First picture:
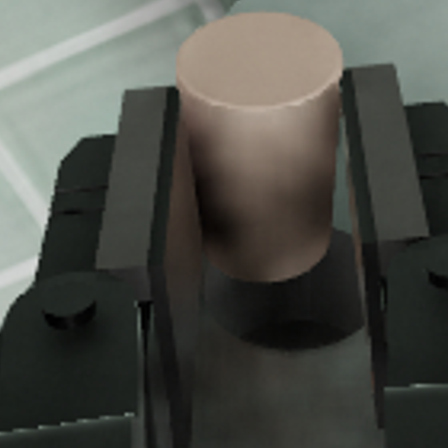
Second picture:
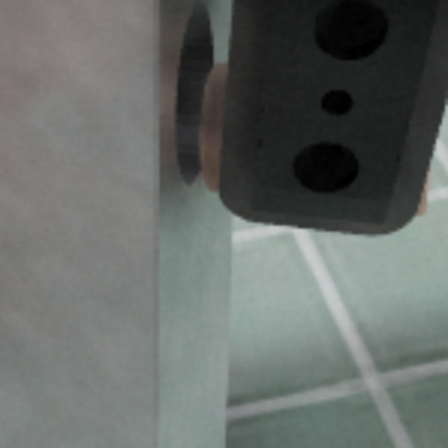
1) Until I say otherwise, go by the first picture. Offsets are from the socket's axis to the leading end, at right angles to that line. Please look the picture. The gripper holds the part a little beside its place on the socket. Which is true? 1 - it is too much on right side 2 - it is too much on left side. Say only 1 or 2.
2
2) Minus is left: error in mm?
-3.3 mm
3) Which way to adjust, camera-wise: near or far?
Near.
